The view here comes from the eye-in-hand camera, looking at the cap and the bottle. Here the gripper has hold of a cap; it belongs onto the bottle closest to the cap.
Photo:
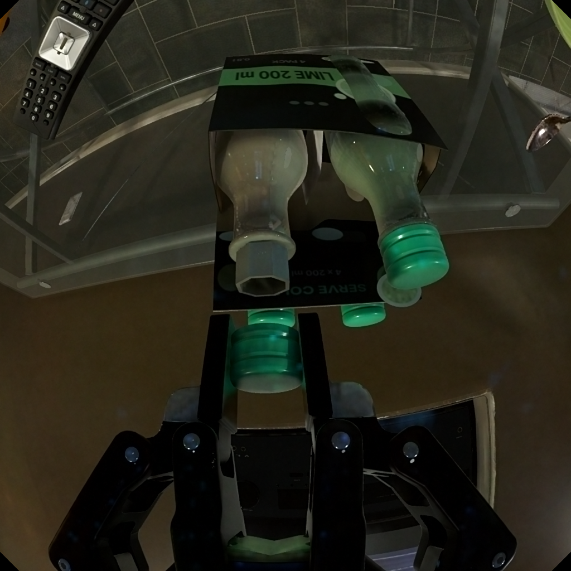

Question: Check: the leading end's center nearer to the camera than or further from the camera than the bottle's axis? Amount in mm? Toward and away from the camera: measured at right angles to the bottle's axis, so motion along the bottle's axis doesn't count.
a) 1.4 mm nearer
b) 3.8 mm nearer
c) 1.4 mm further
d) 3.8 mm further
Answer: d
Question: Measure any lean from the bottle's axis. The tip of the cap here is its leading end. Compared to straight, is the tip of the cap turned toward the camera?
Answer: No
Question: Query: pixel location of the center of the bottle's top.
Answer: [263, 287]
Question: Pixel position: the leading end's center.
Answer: [266, 339]
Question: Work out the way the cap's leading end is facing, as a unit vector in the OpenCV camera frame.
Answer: [-0.04, -0.79, 0.62]
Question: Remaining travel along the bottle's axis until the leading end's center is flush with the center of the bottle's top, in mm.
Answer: 19.0 mm
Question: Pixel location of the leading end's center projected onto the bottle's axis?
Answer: [265, 337]
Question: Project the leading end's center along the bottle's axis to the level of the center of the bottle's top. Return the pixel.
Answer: [264, 290]
